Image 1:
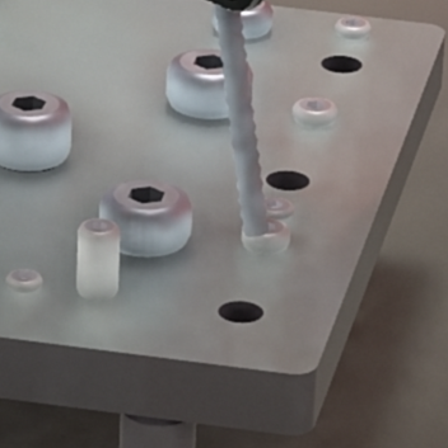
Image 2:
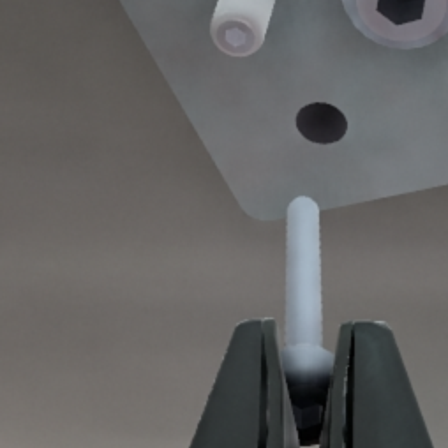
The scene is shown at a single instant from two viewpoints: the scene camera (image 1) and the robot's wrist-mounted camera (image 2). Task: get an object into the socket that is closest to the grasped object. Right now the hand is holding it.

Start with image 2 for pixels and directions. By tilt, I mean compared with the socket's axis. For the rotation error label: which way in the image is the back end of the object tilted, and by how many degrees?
Right, 5°
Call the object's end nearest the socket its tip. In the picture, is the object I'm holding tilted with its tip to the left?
Yes
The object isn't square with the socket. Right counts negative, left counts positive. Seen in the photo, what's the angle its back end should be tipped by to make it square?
5°
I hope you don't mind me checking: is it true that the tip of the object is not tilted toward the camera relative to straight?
Yes
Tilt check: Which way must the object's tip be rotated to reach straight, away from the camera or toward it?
The tip must be rotated 18° toward the camera.
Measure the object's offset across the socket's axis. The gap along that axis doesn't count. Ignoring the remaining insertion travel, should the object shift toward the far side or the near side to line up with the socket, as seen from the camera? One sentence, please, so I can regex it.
It should shift toward the near side.
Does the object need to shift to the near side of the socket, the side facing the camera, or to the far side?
near
